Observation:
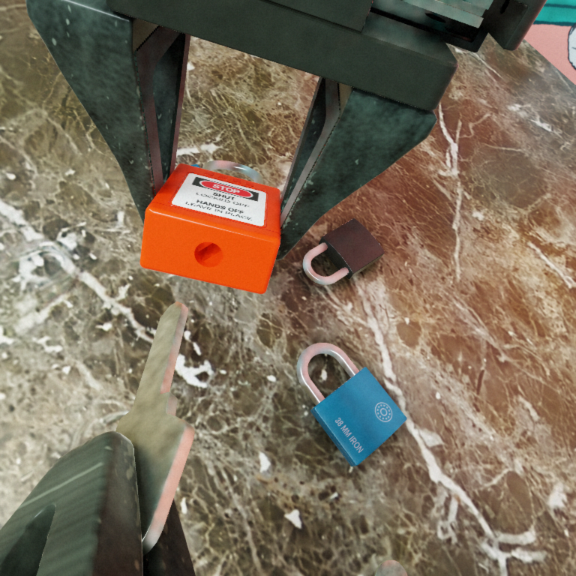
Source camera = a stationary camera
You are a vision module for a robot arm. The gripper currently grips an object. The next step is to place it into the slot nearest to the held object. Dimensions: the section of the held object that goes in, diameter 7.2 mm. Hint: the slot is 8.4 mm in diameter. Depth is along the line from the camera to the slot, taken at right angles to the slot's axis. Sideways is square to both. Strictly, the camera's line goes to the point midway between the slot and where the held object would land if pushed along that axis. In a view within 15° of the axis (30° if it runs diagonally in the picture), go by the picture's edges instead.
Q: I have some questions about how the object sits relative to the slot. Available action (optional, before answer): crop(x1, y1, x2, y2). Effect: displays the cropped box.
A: crop(90, 170, 320, 400)
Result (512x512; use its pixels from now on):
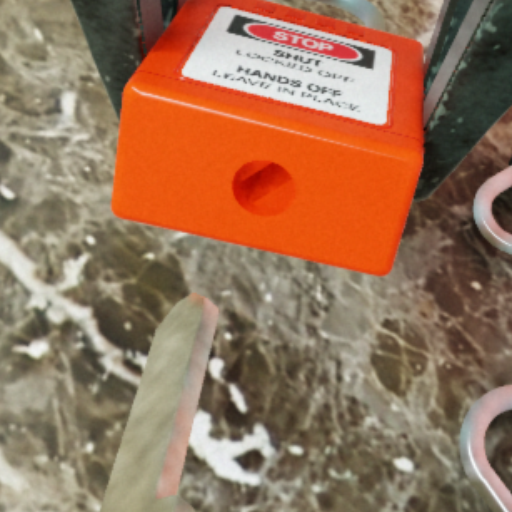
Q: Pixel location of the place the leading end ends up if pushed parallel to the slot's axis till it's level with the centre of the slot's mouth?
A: [236, 181]
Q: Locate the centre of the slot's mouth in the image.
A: [264, 188]
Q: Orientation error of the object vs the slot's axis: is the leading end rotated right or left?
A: Left
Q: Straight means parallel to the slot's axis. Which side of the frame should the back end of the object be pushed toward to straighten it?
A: Left
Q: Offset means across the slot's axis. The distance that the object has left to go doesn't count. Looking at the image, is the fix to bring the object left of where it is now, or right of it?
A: The fix is to bring it right.
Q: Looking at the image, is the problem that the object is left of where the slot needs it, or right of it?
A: It's left of it.
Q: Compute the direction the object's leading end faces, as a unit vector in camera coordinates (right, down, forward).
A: [-0.04, -0.59, 0.81]
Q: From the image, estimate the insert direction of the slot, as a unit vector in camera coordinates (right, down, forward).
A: [-0.02, -0.53, 0.85]
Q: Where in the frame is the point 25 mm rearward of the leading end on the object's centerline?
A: [142, 486]
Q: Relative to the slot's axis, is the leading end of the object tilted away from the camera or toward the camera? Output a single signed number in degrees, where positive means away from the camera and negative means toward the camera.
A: -4
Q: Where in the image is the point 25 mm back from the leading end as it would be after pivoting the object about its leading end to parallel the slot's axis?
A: [131, 470]
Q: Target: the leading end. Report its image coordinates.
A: [192, 303]
